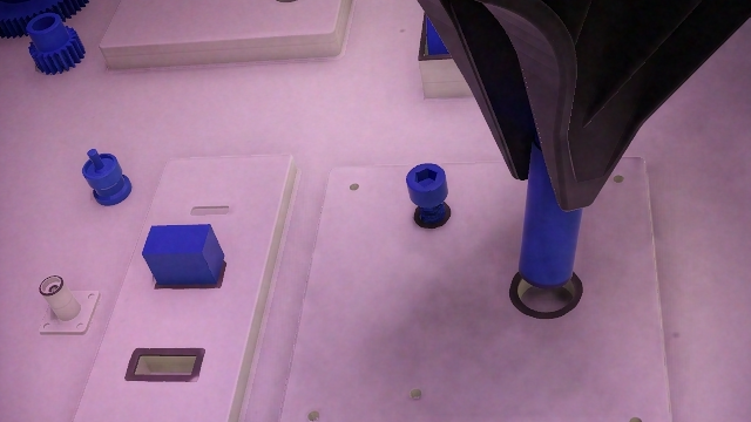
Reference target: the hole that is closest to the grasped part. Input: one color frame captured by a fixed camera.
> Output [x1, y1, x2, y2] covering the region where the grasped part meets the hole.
[480, 190, 650, 360]
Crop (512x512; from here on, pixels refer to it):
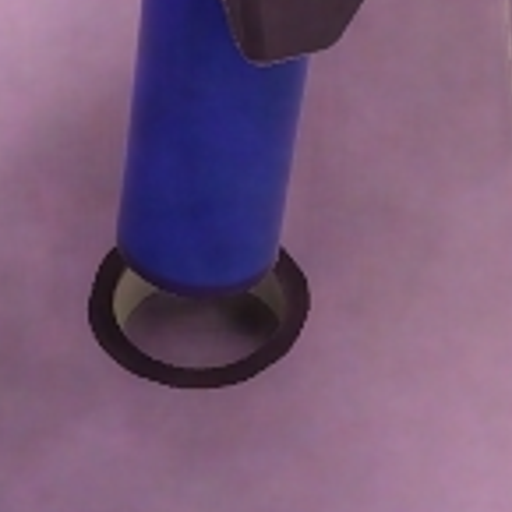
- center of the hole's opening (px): (198, 299)
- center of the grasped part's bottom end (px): (196, 243)
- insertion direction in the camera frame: [0.17, 0.66, 0.73]
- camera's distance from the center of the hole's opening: 29.4 cm
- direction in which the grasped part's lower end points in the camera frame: [0.02, 0.75, 0.66]
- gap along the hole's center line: 10 mm
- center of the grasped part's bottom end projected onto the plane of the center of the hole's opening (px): (199, 300)
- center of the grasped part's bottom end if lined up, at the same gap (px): (195, 242)
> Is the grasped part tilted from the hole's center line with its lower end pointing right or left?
left
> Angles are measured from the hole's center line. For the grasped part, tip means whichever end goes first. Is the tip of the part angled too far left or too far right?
Too far left
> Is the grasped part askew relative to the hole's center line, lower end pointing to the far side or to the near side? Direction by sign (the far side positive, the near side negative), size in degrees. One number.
-7
